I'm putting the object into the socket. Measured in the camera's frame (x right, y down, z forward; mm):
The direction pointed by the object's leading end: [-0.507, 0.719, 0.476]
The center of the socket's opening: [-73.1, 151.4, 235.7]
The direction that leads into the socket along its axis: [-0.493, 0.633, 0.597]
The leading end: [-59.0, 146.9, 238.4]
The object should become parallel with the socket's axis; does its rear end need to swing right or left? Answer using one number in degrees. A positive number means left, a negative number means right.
1.3

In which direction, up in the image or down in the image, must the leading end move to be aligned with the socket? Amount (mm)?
down, 5.0 mm

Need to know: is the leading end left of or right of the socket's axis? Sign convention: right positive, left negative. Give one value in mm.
11.6

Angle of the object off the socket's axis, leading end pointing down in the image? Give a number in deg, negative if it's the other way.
8.4
